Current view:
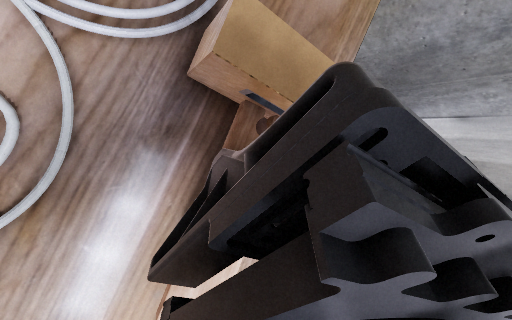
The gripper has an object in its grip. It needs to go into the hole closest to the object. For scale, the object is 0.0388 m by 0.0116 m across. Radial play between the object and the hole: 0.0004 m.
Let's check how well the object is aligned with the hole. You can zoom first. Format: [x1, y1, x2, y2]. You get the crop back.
[220, 70, 340, 190]
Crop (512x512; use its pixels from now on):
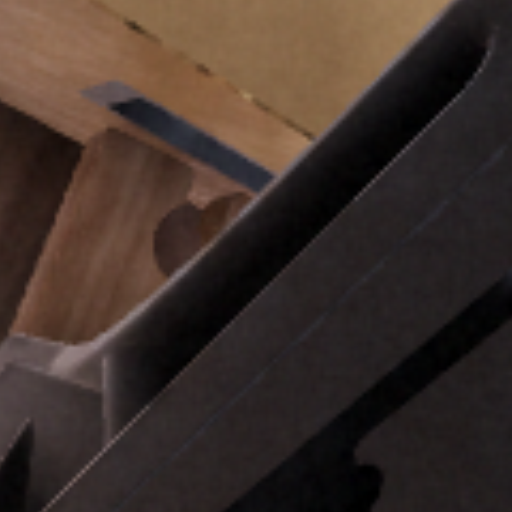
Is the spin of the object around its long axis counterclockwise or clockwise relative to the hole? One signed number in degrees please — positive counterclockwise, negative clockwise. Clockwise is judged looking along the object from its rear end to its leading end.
+8
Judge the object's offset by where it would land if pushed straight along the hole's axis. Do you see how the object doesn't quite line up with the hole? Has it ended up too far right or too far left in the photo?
It's ended up too far left.
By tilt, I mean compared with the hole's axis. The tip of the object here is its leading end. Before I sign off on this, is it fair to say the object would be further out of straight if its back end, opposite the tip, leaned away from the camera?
No
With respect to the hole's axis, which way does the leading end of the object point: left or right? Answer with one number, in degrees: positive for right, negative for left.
-1
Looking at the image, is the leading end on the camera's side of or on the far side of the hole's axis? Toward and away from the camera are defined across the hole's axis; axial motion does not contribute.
far side
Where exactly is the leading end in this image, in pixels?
[204, 182]
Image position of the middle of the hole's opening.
[230, 163]
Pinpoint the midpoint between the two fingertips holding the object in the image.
[108, 404]
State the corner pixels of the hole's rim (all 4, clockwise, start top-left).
[105, 106], [141, 97], [348, 218], [303, 218]
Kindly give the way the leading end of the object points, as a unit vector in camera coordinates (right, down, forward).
[0.36, -0.93, 0.07]
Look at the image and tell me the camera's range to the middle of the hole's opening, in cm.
16.0 cm
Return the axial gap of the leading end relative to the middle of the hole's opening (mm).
2.1
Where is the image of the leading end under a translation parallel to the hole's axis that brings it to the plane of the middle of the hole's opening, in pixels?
[209, 170]
